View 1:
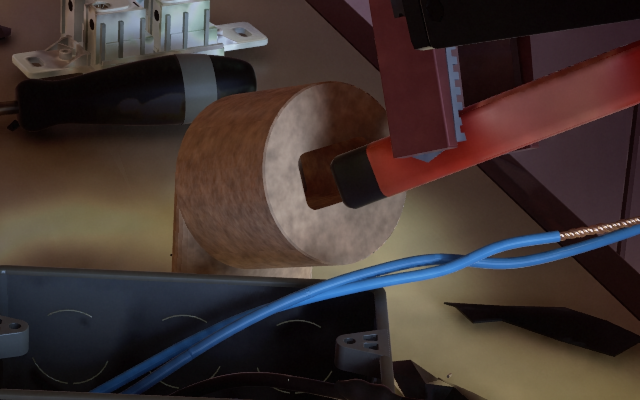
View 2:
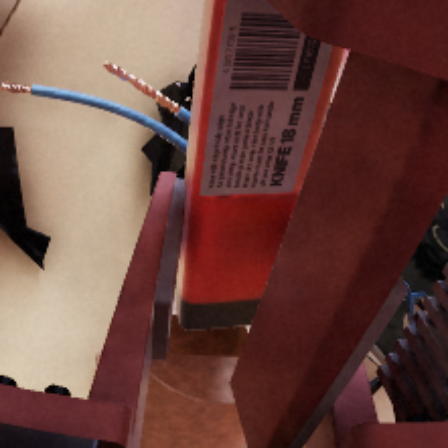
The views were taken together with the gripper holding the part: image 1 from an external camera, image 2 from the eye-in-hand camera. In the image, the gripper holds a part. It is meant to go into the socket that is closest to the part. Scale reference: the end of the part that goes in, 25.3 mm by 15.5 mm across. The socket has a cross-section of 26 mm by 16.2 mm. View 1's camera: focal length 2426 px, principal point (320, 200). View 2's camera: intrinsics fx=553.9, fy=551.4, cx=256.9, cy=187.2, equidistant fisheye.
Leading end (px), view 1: (360, 177)
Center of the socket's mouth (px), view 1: (337, 172)
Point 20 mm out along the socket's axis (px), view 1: (383, 168)
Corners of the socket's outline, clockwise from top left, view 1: (295, 155), (366, 134), (378, 190), (308, 212)
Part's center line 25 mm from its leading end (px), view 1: (427, 151)
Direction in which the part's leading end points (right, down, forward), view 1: [-0.71, 0.27, 0.65]
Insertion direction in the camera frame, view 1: [-0.61, 0.05, 0.79]
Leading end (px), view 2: (217, 310)
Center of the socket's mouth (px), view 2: (210, 335)
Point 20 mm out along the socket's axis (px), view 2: (229, 289)
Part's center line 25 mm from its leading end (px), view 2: (228, 257)
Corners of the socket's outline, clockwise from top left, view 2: (165, 313), (244, 319), (255, 357), (172, 353)
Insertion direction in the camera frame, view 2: [-0.32, 0.82, 0.47]
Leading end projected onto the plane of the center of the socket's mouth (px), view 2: (209, 331)
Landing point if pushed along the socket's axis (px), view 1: (339, 179)
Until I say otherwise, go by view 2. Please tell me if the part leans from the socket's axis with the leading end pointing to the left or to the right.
Right
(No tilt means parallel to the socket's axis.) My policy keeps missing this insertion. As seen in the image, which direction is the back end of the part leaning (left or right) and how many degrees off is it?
Left, 6 degrees
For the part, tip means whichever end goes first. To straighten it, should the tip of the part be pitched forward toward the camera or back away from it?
The tip should be pitched forward toward the camera.
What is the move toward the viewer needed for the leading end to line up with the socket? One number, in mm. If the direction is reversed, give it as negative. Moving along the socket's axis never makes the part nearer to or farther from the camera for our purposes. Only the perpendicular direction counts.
1.6
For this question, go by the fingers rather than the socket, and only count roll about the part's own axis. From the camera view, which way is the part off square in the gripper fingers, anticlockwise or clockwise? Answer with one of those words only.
anticlockwise
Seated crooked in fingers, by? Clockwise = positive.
-13°
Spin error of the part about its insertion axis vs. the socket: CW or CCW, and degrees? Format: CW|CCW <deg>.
CCW 2
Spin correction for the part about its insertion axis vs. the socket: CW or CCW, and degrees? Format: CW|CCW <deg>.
CW 2
